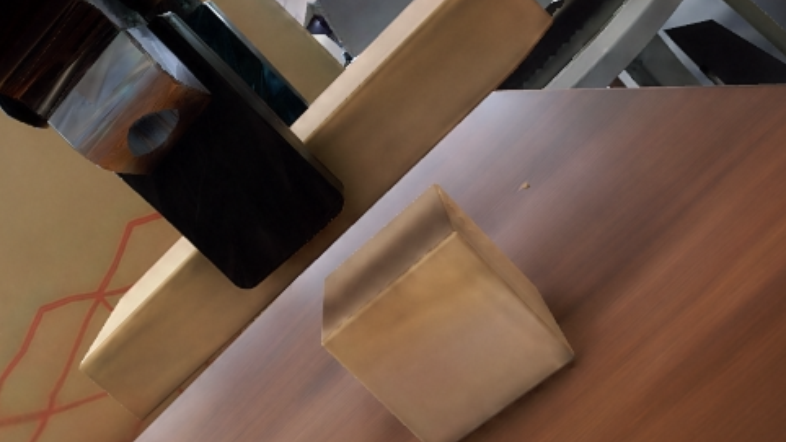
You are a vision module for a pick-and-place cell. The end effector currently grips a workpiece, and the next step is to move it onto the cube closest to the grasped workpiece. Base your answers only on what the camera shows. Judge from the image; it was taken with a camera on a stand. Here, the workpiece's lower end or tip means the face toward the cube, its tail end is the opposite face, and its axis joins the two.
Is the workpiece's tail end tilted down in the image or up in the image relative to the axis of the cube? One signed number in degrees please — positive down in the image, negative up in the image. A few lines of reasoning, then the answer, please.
Lower end at (327, 223)
10 mm back along its center line: (285, 183)
If it were straight, that would be at (286, 182)
The difference has a component of 1.0 px down in the image
At about 5.99 px/mm, that's 1.0 / 5.99 = 0.2 mm
Its tail end leans asin(0.2 / 10) = 1° that way, so its lower end points up in the image
So: +1
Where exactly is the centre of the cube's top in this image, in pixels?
(380, 257)
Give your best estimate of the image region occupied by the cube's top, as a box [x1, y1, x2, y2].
[317, 178, 457, 346]
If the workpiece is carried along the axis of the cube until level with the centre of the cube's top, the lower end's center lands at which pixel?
(373, 268)
